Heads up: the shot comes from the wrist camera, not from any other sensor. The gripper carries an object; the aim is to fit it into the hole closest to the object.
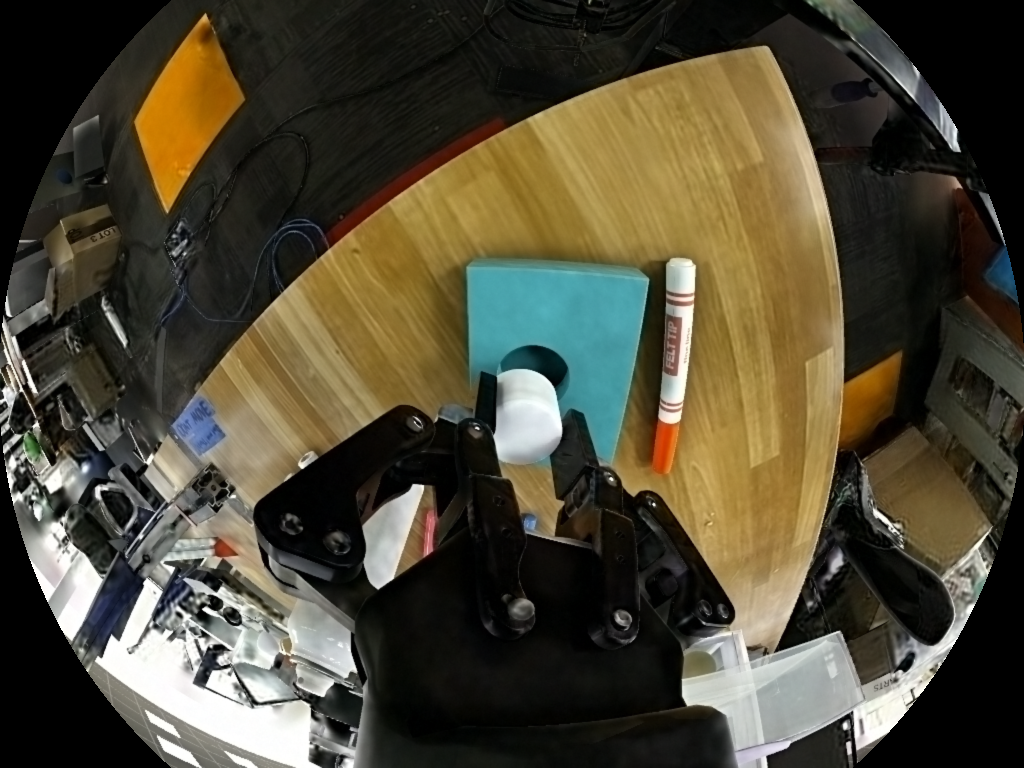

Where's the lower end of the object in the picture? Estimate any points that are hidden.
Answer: x=519, y=401
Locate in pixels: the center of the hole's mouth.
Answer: x=533, y=378
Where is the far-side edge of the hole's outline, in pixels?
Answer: x=529, y=409
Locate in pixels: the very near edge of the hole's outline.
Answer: x=536, y=345
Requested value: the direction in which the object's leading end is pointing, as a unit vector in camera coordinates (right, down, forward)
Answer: [-0.01, -0.51, 0.86]
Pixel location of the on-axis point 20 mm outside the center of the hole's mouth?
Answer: x=531, y=400
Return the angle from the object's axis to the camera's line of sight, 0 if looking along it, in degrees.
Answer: 33
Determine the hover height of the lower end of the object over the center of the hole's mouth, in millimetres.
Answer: 16
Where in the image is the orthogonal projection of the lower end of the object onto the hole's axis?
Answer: x=531, y=395
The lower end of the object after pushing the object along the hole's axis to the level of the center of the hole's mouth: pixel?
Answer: x=521, y=384
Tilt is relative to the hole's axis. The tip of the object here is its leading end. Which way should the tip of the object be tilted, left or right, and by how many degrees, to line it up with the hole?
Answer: Right, 6 degrees
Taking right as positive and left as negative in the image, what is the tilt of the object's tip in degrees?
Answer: -6°
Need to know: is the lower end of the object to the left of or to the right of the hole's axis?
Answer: Left
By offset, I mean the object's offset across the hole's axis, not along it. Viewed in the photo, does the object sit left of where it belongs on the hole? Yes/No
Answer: Yes
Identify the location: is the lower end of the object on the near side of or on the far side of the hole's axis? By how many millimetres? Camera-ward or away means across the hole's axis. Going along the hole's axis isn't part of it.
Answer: 4 mm to the far side
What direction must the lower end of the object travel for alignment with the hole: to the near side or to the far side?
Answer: Near side
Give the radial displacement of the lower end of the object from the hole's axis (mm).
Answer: 6
